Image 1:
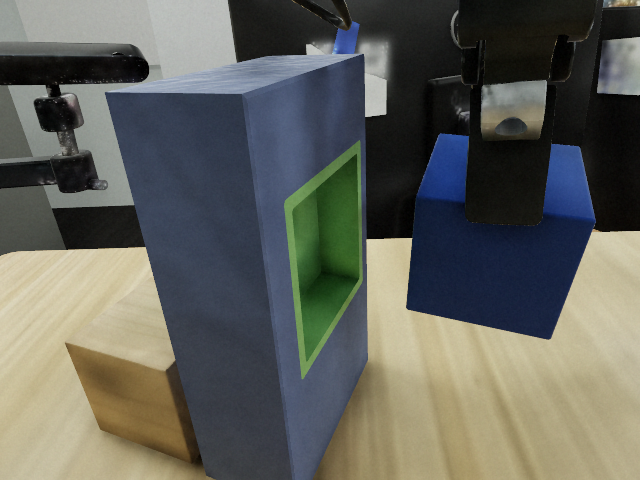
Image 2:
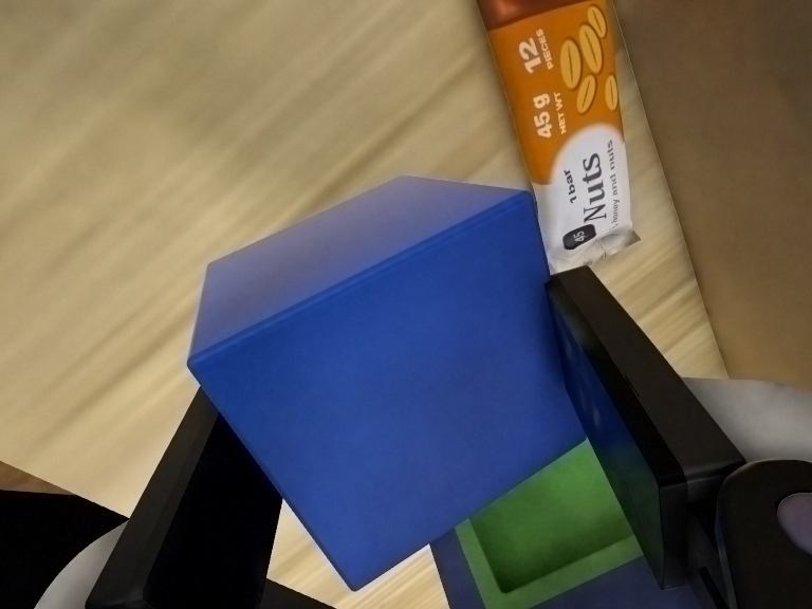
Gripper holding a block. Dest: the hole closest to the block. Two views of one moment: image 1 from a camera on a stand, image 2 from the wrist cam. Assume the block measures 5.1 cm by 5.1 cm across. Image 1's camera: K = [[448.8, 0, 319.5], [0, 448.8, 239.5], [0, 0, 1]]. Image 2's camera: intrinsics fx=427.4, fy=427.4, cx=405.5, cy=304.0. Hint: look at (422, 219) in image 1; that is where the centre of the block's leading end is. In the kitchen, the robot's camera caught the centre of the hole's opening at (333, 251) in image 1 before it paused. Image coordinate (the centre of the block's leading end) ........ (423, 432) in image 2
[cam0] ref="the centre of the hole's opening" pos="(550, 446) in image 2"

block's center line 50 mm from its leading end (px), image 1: (563, 240)
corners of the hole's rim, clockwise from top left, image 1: (291, 209), (357, 152), (359, 278), (306, 363)
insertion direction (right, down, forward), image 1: [-0.92, -0.13, 0.37]
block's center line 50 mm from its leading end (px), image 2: (334, 239)
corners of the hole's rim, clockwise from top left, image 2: (425, 418), (580, 353), (734, 488), (502, 595)
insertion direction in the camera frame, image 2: [0.28, 0.83, 0.49]
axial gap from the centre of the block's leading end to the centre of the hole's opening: 25.5 mm
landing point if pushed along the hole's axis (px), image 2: (448, 498)
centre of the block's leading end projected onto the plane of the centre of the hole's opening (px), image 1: (360, 212)

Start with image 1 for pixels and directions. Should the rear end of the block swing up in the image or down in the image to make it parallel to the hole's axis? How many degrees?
up, 2.0°

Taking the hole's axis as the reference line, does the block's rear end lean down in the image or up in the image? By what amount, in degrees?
down, 2.0°

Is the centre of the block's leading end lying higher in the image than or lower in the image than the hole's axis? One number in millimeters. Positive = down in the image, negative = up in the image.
-16.3

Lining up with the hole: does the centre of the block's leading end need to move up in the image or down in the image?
down

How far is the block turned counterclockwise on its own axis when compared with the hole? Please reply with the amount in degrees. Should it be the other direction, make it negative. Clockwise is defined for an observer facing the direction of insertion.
8.6

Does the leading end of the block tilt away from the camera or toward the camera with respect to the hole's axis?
toward

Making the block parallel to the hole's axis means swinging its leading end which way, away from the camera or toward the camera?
away

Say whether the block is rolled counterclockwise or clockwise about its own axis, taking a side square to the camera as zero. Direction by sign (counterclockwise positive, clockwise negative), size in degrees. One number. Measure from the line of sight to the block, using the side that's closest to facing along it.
33.9

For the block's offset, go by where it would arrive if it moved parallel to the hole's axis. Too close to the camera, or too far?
Too far.
